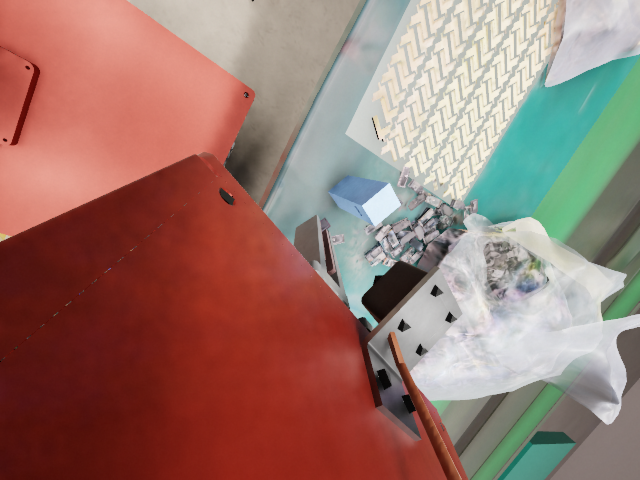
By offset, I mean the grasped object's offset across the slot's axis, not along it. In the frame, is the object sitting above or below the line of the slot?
Above

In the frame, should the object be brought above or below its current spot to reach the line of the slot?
Below
